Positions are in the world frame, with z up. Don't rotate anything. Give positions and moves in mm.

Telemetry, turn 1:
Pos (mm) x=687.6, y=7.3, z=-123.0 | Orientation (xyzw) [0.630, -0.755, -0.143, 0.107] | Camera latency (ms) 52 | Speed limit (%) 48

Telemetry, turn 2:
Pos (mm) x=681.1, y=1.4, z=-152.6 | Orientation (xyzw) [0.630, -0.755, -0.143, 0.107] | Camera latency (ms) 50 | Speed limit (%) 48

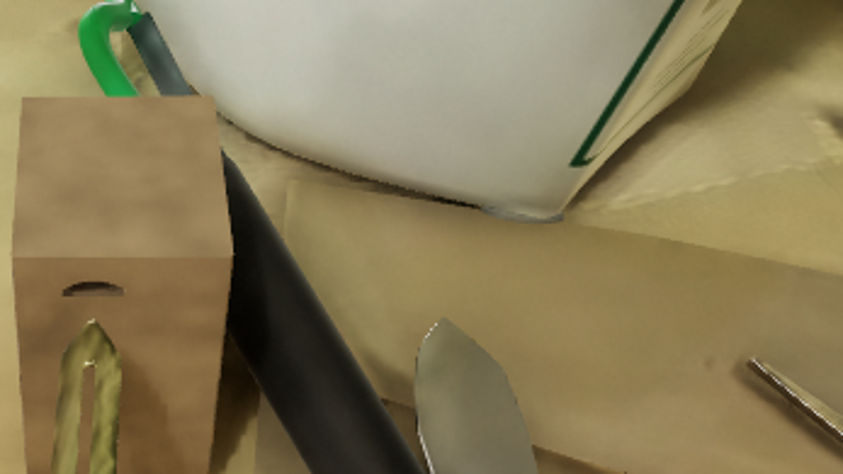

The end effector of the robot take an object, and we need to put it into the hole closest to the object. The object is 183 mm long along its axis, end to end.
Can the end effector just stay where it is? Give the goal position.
x=681.1, y=1.4, z=-152.6
